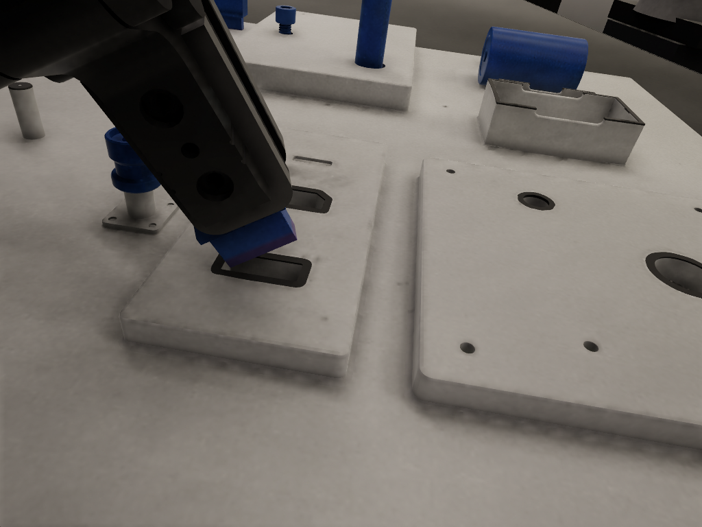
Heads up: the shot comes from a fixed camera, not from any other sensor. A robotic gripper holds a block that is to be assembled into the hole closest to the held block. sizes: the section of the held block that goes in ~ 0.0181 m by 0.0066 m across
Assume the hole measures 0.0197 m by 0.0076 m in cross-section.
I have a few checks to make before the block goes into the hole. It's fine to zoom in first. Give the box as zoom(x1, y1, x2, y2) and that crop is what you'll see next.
zoom(170, 180, 320, 330)
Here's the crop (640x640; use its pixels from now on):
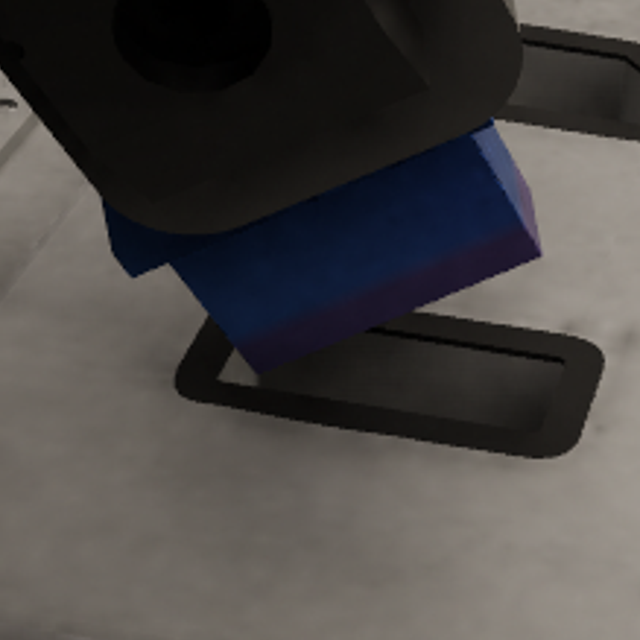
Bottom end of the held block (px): x=396, y=282
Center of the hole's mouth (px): x=393, y=368
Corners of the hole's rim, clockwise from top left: x=253, y=306, x=568, y=357, x=540, y=434, x=210, y=380
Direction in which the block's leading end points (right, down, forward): [0.34, 0.67, 0.66]
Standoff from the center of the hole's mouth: 6.1 mm
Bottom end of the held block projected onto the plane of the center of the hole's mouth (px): x=396, y=365
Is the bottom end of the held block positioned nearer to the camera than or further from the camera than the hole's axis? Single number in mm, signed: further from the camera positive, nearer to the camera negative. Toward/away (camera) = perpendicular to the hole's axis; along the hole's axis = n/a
0.3
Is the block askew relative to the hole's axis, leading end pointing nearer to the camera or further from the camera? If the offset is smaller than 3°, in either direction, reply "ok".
Further
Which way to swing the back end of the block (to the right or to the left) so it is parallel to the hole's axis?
Right
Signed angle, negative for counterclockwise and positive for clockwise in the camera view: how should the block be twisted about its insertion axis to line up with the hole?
18°
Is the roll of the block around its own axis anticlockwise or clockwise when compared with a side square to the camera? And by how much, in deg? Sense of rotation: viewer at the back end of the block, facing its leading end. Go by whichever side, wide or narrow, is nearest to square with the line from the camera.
17° clockwise
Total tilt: 27°
